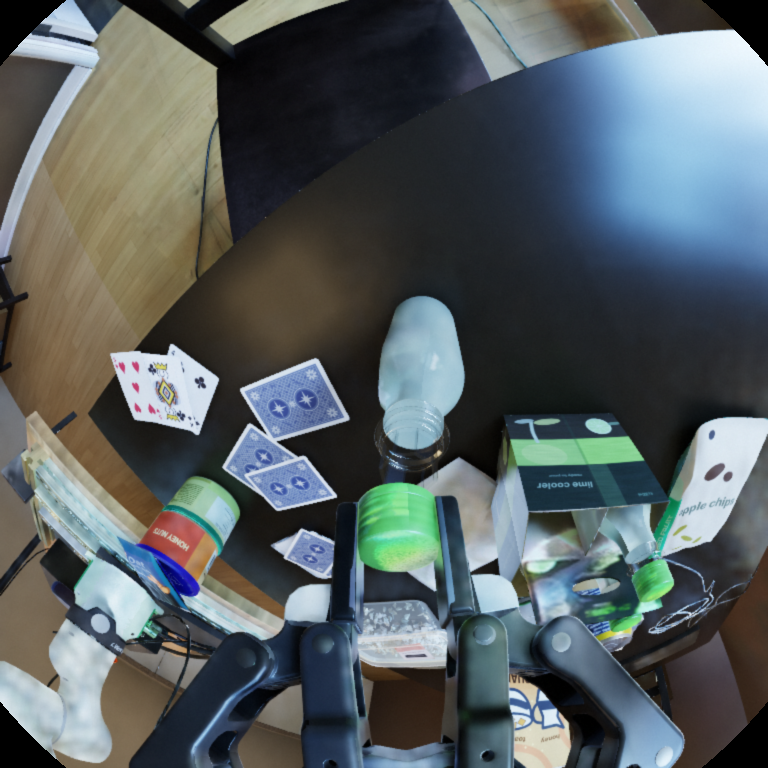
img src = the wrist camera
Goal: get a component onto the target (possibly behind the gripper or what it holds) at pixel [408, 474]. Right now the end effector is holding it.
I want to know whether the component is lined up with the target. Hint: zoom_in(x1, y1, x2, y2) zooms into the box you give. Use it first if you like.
zoom_in(310, 440, 460, 590)
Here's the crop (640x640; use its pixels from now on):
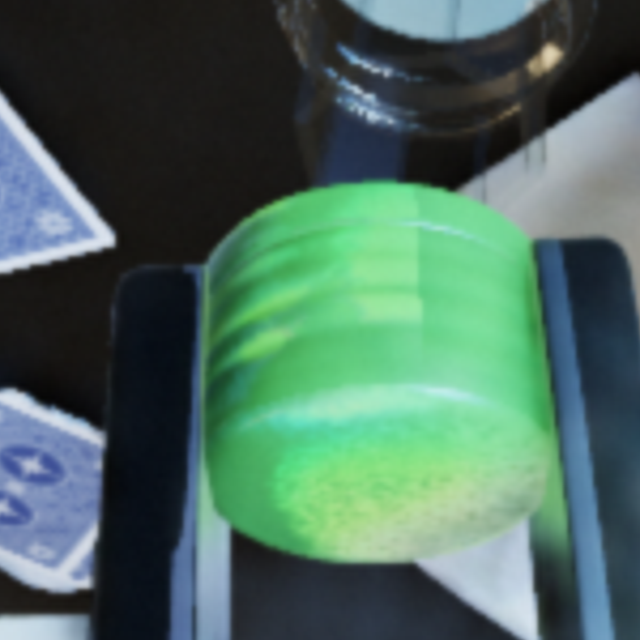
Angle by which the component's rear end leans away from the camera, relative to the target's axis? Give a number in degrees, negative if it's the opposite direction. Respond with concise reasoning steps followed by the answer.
Leading end at [374, 289]
10 mm back along its center line: [376, 399]
If it were straight, that would be at [360, 391]
The difference has a component of 6.5 px away from the camera
At about 8.42 px/mm, that's 6.5 / 8.42 = 0.8 mm
Its rear end leans asin(0.8 / 10) = 5° that way, so its leading end points towards the camera
So: 5
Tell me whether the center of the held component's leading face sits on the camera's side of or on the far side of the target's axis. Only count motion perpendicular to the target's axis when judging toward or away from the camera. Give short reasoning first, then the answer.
Leading end at [374, 289], target at [419, 147]
Gap along the axis ≈ 11.8 mm
Pushed straight on, it lands at [388, 184]
Its miss has a component of 39.9 px away from the camera
Scale that way ≈ 8.96 px/mm
Offset = 39.9 / 8.96 = 4.5 mm
So: far side
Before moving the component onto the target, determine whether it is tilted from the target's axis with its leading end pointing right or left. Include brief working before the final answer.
Leading end at [374, 289]
10 mm back along its center line: [376, 399]
If it were straight, that would be at [360, 391]
The difference has a component of 17.3 px right
At about 14.15 px/mm, that's 17.3 / 14.15 = 1.2 mm
Its rear end leans asin(1.2 / 10) = 7° that way, so its leading end points left
So: left
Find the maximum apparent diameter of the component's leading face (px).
341
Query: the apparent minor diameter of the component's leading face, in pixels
203
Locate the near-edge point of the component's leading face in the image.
[388, 178]
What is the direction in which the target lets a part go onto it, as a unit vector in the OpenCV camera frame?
[0.13, -0.46, 0.88]
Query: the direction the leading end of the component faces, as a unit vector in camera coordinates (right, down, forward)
[0.01, -0.53, 0.85]
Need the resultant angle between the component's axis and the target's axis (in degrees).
8
